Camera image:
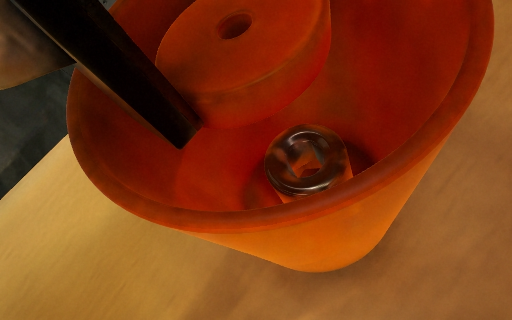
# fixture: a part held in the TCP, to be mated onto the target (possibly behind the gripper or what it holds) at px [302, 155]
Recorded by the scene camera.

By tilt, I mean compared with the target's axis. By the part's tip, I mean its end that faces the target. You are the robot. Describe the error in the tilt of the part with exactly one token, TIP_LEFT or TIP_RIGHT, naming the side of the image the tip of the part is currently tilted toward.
TIP_RIGHT

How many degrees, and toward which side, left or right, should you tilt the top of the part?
2 degrees, right

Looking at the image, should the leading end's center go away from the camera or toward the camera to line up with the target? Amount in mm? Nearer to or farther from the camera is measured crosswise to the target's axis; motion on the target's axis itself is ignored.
2.3 mm toward

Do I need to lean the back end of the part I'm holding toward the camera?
Yes.

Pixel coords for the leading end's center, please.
[247, 61]

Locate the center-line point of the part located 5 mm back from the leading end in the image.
[238, 43]

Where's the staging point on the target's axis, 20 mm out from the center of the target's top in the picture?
[288, 119]

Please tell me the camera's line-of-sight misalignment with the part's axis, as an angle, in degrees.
52

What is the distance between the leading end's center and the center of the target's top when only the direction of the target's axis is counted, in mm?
42.4

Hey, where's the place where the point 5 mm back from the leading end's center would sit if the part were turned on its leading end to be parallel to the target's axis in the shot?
[239, 43]

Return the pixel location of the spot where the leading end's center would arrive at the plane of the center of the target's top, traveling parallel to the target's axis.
[289, 154]
